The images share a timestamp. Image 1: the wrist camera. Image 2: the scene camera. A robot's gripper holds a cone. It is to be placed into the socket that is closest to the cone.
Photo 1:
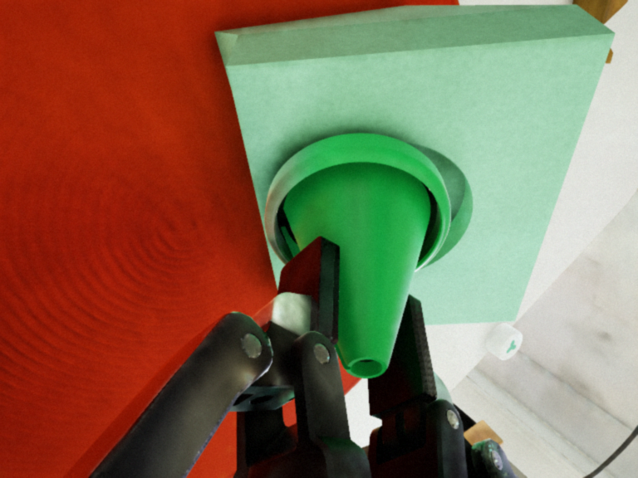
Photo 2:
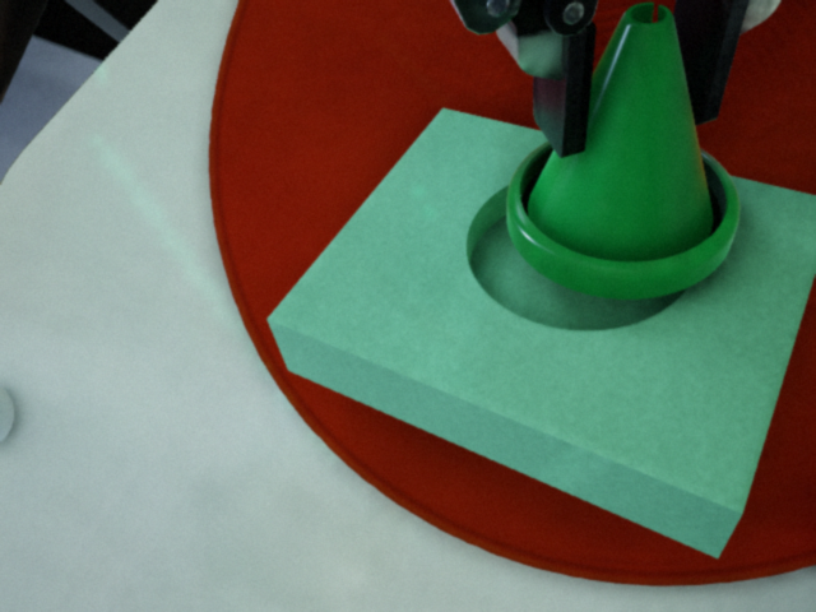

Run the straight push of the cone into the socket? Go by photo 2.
No. Move the cone 10.8 mm to the left and 8.0 mm toward the viewer. Then guide it straight in.
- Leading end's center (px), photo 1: (355, 212)
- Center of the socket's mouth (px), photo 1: (381, 219)
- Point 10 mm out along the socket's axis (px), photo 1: (384, 235)
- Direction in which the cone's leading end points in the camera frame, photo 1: [0.02, -0.68, 0.73]
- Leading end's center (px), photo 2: (616, 217)
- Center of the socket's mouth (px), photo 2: (579, 241)
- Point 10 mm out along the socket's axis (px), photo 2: (581, 218)
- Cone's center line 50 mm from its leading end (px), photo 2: (638, 80)
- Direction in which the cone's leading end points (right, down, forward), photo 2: [0.10, 0.64, 0.76]
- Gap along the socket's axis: 4.3 mm
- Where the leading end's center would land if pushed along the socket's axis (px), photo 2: (615, 227)
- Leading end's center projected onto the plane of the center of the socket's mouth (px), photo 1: (355, 205)
